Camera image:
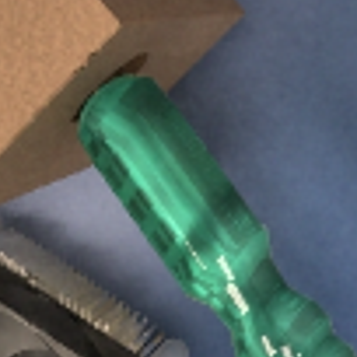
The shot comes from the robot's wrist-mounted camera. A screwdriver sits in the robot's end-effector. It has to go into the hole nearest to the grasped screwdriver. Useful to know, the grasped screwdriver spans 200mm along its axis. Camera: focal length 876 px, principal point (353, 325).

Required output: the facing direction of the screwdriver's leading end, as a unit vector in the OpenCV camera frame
[-0.60, -0.79, 0.08]

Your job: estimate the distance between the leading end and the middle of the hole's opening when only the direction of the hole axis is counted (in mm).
1.9 mm

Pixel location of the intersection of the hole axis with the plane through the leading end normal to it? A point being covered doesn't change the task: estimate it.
(116, 93)

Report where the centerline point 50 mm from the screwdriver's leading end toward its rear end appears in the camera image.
(228, 259)

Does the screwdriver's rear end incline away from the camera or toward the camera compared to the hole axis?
Toward

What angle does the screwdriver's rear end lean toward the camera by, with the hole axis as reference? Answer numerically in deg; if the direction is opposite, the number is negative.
13.7

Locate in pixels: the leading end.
(107, 98)

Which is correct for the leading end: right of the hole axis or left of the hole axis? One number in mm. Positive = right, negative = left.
-2.4

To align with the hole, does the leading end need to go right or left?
Right

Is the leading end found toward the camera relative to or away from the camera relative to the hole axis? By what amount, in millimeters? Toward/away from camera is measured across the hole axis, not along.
Unclear from this view: somewhere between 9.0 mm toward and 8.0 mm away. I'd look again from closer, or from another side.

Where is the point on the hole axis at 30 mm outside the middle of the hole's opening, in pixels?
(192, 181)

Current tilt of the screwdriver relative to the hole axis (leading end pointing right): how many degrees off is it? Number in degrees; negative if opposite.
3.9

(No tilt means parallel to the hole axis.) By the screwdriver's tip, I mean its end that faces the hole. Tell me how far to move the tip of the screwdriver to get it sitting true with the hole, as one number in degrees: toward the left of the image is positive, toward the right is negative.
3.9°

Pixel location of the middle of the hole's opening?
(110, 87)
